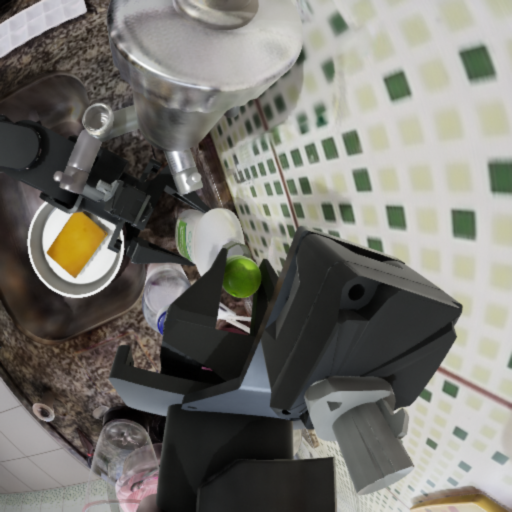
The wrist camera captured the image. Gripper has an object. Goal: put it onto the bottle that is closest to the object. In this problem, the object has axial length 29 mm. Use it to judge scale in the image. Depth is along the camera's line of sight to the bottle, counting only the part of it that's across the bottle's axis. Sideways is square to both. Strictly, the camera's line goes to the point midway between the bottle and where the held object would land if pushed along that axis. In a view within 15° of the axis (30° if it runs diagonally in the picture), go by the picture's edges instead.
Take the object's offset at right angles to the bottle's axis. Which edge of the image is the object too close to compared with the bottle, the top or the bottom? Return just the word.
bottom
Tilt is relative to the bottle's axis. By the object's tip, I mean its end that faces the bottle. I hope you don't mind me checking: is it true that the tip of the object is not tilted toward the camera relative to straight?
Yes
